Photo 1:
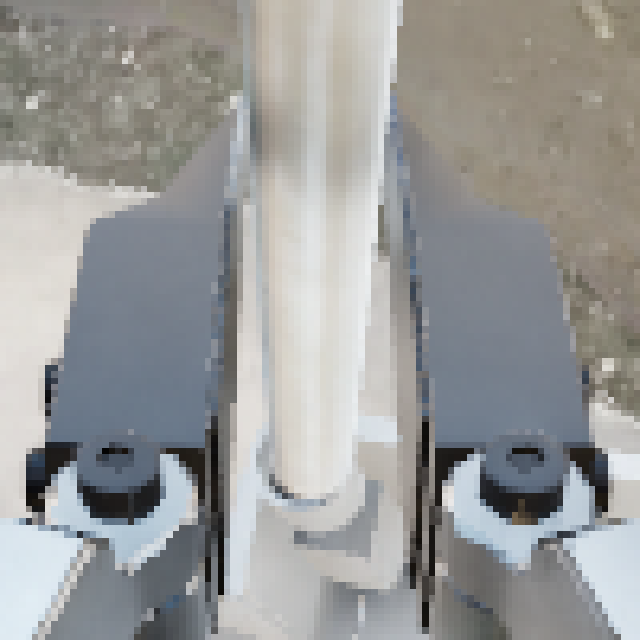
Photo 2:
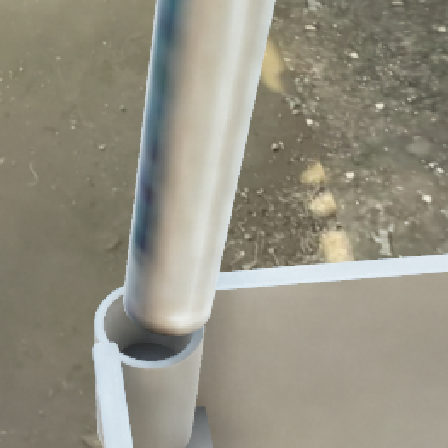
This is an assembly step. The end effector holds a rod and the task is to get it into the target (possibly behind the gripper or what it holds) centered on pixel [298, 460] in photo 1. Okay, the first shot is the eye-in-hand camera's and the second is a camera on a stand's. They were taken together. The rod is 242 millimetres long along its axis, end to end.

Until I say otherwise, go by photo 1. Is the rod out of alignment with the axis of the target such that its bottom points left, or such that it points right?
left
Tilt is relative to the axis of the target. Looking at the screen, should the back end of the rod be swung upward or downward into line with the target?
downward
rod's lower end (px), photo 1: (310, 459)
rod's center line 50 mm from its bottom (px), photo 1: (311, 355)
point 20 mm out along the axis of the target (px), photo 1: (282, 440)
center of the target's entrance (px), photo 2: (149, 323)
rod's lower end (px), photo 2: (166, 306)
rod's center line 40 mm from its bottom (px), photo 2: (205, 64)
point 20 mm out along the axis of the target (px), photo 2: (153, 235)
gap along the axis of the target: 4.0 mm
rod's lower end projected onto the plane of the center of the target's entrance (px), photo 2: (165, 322)
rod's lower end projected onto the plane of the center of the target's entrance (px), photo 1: (313, 463)
